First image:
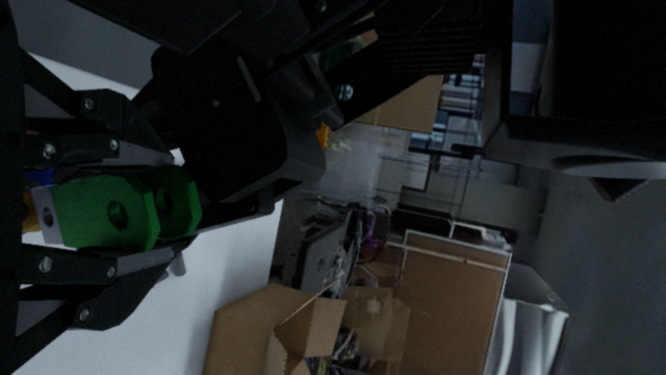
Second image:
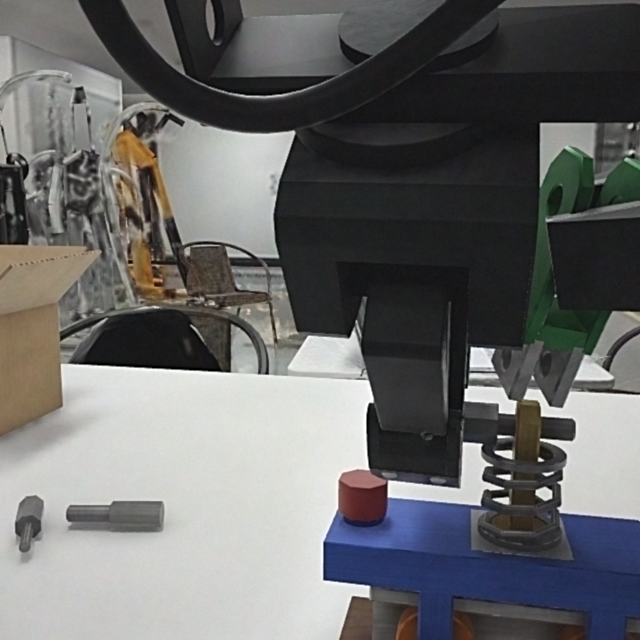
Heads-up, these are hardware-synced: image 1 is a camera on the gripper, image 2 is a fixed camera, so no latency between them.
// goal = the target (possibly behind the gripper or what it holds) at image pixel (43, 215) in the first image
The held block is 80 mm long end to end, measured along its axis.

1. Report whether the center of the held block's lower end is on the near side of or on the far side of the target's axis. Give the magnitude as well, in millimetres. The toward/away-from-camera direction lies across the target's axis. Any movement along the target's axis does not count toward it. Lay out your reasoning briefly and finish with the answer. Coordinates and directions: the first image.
The first image: leading end at (60, 211), target at (43, 215)
The second image: leading end at (524, 384), target at (528, 402)
Let g be the gap along the axis, d the offset away from the first image's camera, and s the offset downward in the first image
s ≈ -3.8 mm
In the first image it looks 5.1 mm out along the axis: 0.64 g + 0.77 d + 0.01 s = 5.1
In the second image it looks 5.9 mm out along the axis: 0.97 g + 0.05 d + 0.25 s = 5.9
Solving: g = 7.0 mm, d = 0.8 mm
Answer: 0.8 mm to the far side
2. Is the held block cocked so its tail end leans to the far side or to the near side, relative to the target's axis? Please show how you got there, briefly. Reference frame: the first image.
Leading end at (60, 211)
50 mm back along its center line: (125, 208)
If it were straight, that would be at (147, 236)
The difference has a component of 25.5 px to the near side
At about 1.7 px/mm, that's 25.5 / 1.7 = 15.0 mm
Its tail end leans asin(15.0 / 50) = 17° that way, so its leading end points to the far side
Answer: Near side
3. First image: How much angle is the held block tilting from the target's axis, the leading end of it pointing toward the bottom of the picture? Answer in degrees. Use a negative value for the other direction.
9
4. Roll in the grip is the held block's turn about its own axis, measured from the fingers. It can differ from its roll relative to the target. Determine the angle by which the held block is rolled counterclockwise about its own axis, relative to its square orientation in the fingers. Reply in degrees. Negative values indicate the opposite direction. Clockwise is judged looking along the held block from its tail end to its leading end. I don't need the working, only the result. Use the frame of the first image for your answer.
14
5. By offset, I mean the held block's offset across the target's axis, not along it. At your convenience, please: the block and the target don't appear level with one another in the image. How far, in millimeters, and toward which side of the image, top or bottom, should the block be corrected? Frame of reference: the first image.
Toward the bottom, 3.8 mm
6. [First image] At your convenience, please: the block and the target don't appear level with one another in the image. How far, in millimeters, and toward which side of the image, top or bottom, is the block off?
Toward the top, 3.8 mm
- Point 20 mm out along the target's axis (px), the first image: (76, 225)
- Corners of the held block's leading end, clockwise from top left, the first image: (29, 188), (75, 180), (88, 231), (44, 244)
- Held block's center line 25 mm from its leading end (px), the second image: (548, 321)
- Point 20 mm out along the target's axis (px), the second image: (532, 346)
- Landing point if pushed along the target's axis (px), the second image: (523, 404)
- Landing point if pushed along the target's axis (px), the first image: (49, 208)
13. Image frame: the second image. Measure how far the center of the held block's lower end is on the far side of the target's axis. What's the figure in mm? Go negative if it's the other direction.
-3.5
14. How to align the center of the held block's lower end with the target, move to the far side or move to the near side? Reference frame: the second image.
Far side
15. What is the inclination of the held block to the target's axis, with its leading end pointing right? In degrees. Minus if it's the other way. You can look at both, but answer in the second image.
-15
